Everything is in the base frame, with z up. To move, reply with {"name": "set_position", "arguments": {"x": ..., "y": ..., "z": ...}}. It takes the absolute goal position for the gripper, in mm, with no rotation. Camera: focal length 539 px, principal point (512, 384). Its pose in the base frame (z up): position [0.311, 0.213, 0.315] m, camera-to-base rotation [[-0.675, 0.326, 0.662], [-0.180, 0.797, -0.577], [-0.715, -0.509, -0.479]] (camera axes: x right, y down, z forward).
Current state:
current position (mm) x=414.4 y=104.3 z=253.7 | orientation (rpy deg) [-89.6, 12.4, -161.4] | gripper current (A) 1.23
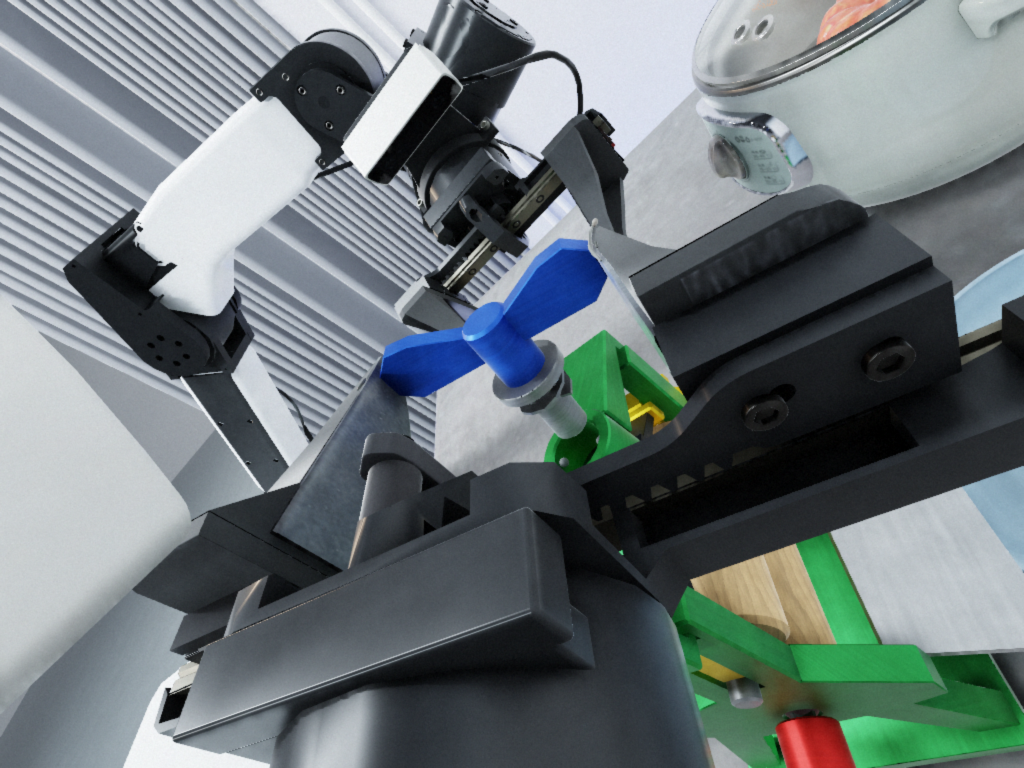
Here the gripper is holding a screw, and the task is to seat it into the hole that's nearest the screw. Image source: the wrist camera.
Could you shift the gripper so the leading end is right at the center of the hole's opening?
{"name": "set_position", "arguments": {"x": 418.1, "y": 108.1, "z": 248.2}}
